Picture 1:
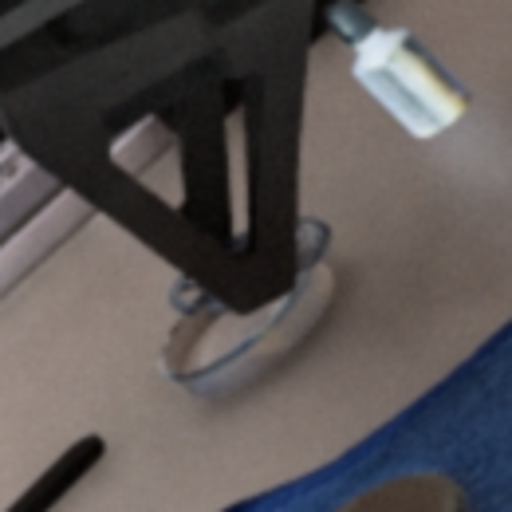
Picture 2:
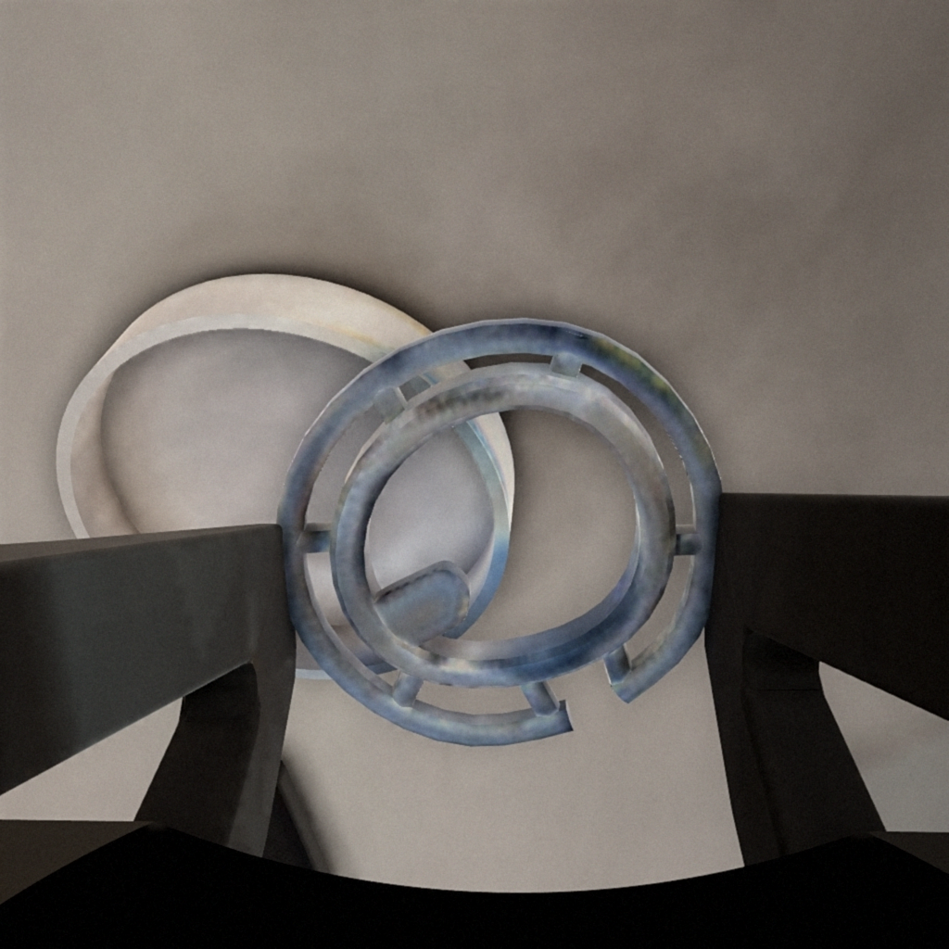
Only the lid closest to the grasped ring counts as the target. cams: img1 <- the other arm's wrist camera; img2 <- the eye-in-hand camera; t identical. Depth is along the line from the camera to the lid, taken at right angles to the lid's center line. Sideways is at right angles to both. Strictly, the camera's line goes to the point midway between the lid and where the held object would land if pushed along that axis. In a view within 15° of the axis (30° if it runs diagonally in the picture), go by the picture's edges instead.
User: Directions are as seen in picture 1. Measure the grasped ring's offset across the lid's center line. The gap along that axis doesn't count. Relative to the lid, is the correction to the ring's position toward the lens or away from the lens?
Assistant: Away from the lens
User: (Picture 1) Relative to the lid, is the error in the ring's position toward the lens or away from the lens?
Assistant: Toward the lens
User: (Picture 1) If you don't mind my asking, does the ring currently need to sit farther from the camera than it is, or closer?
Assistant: farther
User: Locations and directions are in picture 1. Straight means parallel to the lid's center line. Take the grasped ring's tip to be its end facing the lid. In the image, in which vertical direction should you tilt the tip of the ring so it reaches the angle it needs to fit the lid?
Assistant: Up
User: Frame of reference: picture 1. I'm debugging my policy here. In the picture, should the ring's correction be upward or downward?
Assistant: Downward
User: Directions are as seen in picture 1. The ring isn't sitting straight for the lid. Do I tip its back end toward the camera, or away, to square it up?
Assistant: Away
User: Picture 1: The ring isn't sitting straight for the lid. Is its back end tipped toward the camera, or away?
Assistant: Toward
